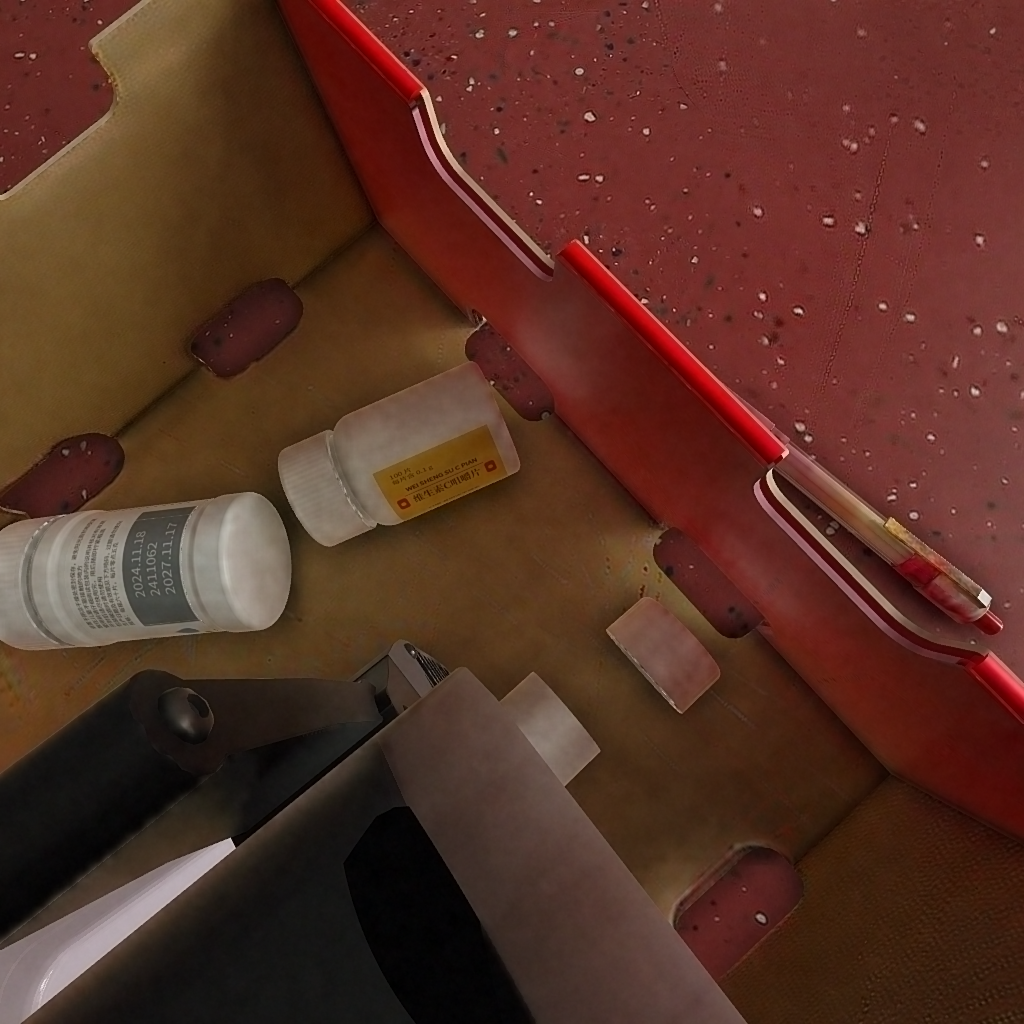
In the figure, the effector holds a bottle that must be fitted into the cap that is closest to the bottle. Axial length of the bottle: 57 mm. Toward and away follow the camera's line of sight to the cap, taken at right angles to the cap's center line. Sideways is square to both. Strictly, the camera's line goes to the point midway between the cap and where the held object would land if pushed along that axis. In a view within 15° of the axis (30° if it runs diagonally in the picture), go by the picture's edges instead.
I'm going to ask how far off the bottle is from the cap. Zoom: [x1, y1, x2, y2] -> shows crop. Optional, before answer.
[500, 560, 750, 810]
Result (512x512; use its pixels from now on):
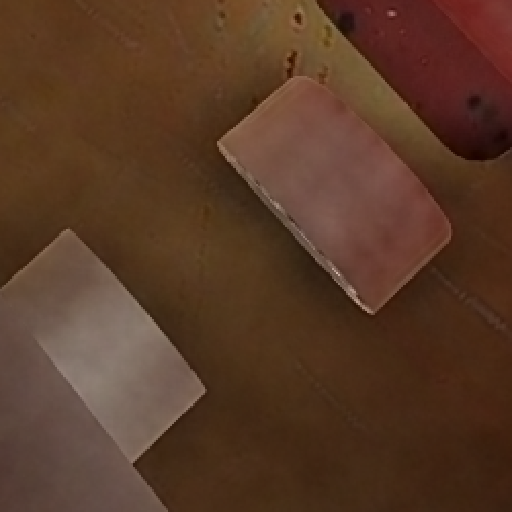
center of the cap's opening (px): (291, 227)
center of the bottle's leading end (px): (134, 308)
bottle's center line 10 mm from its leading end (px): (76, 362)
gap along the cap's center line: 22.4 mm
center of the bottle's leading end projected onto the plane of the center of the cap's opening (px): (263, 191)
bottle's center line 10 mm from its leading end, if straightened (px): (76, 361)

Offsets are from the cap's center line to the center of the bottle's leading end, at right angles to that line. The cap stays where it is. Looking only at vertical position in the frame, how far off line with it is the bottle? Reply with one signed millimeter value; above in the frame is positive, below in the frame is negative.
+5.8 mm

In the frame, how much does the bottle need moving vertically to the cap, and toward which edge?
5.8 mm, toward the bottom edge

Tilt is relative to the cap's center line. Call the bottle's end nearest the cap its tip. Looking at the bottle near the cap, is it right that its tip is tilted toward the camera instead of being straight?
No

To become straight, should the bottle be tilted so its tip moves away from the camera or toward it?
It should be tilted so its tip moves toward the camera.
